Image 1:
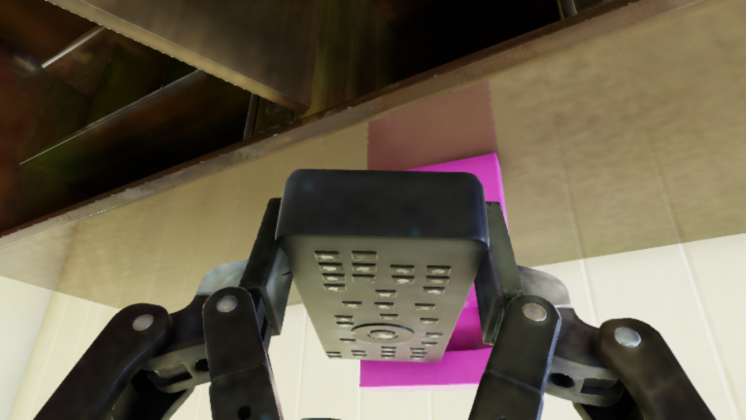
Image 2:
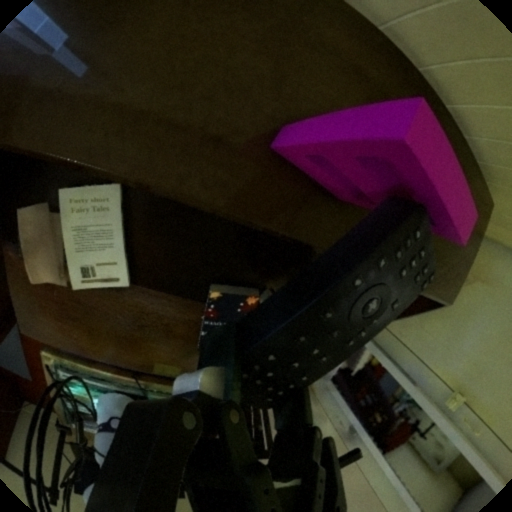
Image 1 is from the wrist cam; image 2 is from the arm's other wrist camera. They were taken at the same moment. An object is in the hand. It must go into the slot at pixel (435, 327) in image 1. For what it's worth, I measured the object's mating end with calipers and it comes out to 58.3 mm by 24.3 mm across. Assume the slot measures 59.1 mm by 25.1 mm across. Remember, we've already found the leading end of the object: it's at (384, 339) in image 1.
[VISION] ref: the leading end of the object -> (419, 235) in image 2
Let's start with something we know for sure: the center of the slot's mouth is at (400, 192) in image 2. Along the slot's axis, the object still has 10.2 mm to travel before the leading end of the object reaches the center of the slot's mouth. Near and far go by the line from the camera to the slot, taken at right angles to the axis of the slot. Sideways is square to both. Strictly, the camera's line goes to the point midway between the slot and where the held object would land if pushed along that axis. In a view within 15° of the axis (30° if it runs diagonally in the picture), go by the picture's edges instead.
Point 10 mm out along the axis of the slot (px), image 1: (430, 323)
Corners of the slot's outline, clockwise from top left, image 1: (383, 309), (489, 299), (494, 349), (382, 354)
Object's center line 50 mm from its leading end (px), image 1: (383, 307)
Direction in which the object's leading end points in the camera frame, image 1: [0.02, 0.52, 0.85]
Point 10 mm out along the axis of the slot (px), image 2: (391, 208)
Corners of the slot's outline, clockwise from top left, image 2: (351, 155), (389, 158), (437, 227), (406, 215)
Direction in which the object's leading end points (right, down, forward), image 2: [0.77, -0.63, -0.08]
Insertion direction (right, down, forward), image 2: [0.51, -0.84, -0.20]
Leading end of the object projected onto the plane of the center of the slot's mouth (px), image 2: (427, 220)
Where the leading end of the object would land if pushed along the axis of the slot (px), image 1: (390, 343)
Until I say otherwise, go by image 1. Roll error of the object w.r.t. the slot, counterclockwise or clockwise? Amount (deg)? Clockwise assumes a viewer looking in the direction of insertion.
Clockwise, 1°
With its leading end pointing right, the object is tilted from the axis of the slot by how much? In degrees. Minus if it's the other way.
-20
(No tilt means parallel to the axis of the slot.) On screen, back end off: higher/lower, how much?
Higher, 3°
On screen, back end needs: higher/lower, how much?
Lower, 3°
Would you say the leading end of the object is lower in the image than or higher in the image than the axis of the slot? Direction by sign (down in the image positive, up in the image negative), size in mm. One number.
6
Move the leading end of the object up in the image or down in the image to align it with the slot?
Up
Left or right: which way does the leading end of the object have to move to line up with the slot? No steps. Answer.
Right
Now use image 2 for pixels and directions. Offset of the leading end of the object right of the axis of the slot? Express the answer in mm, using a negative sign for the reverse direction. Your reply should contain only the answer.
20
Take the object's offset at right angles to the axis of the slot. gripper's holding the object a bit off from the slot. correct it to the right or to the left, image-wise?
to the left
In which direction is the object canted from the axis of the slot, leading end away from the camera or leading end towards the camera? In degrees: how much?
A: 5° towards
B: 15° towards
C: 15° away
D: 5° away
C
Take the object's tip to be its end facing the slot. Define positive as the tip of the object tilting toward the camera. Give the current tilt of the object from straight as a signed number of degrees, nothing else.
-15
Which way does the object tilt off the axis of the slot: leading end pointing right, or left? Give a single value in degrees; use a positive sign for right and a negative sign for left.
15
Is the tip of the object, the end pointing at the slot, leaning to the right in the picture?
Yes
